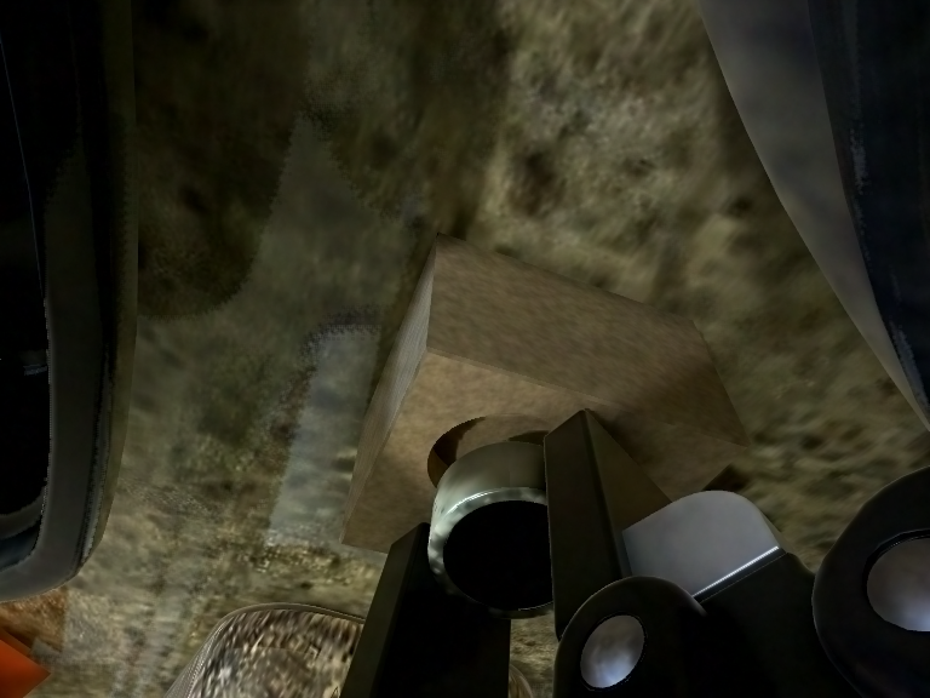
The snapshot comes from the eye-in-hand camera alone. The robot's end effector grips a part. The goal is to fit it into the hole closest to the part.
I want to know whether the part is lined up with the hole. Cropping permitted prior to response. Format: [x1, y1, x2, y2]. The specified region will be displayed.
[410, 380, 710, 680]
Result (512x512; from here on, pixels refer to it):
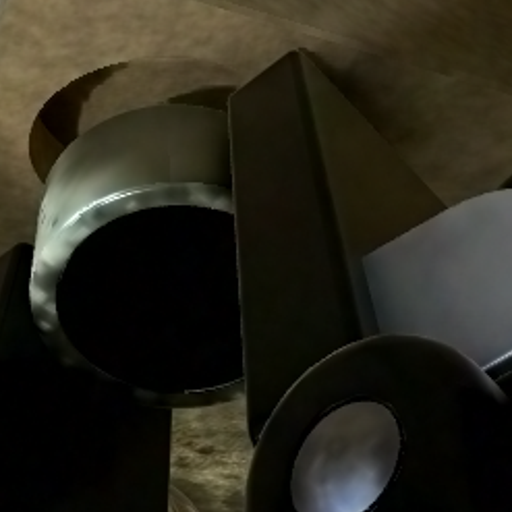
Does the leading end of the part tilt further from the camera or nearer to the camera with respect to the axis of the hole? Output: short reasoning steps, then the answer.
If it were straight, the part would be seen about 55° from end-on
It's seen about 40° from end-on
Its back end leans 55 - 40 = 15° nearer to the camera, so its leading end points further from the camera
So: further
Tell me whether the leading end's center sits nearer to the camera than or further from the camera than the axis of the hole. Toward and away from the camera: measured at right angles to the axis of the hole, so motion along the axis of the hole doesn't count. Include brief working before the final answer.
Leading end at (172, 214), hole at (163, 150)
Gap along the axis ≈ 4.6 mm
Pushed straight in, it lands at (170, 172)
Its miss has a component of 22.4 px further from the camera
Scale that way ≈ 6.76 px/mm
Offset = 22.4 / 6.76 = 3.3 mm
So: further
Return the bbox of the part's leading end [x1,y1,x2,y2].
[40, 102, 307, 315]
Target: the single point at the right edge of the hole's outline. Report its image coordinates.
(300, 145)
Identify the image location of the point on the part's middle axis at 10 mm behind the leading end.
(177, 296)
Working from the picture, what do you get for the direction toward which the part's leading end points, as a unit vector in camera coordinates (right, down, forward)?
[0.03, -0.41, 0.91]
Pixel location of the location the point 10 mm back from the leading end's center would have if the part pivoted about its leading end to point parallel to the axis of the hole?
(178, 318)
